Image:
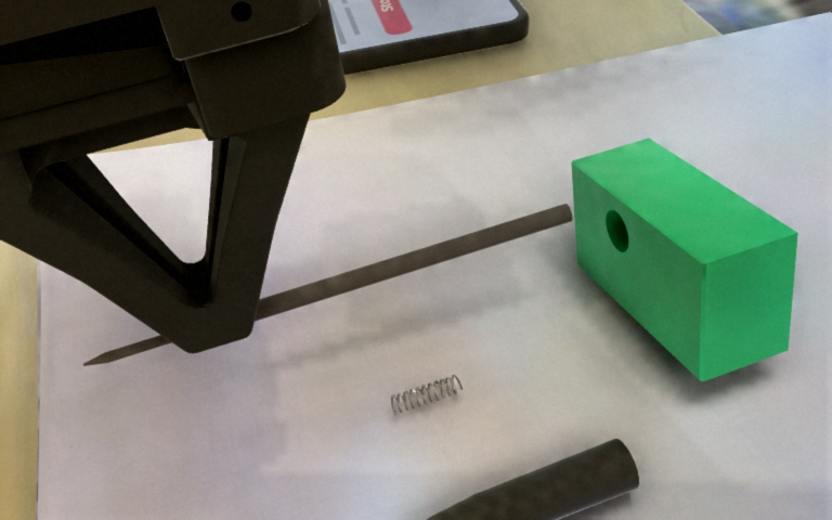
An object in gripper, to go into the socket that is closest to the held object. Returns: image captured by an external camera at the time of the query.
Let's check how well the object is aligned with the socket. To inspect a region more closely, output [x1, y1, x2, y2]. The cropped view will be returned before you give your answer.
[470, 90, 700, 320]
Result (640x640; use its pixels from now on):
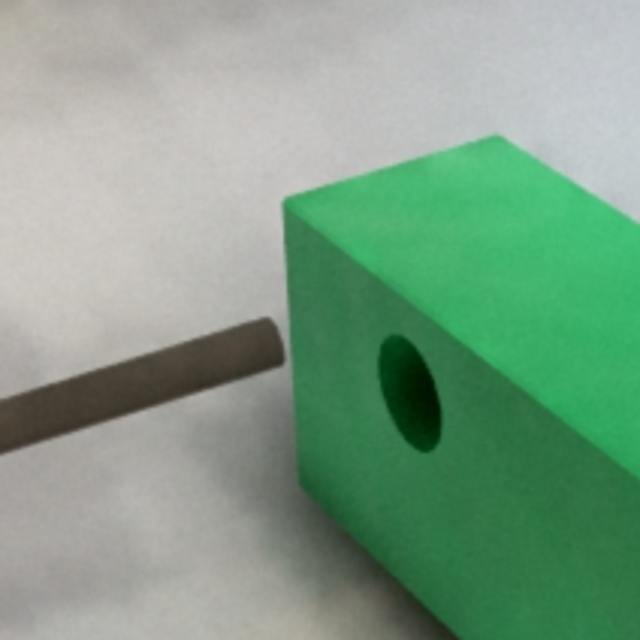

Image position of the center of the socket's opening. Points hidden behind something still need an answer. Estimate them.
(409, 393)

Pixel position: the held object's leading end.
(274, 341)

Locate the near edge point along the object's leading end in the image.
(281, 338)

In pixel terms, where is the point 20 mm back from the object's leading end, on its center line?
(45, 413)

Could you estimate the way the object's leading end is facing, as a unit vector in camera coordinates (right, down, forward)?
[0.95, -0.30, 0.12]

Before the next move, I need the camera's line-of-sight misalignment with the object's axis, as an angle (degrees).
73°

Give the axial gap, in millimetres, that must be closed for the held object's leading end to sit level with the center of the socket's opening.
9.4 mm

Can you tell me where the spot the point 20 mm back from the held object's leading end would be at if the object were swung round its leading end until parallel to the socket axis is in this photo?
(51, 410)

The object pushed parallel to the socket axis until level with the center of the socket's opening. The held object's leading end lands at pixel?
(375, 309)

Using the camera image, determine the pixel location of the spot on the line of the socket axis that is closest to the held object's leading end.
(307, 426)

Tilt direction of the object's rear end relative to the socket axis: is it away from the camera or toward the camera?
Away

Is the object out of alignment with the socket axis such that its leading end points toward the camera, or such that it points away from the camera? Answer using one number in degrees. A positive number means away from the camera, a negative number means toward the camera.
-6

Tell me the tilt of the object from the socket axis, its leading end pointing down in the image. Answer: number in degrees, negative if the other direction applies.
0

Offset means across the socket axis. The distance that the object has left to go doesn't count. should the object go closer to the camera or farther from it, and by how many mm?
closer to the camera, 1.3 mm

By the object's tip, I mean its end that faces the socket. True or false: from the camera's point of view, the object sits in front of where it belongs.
False
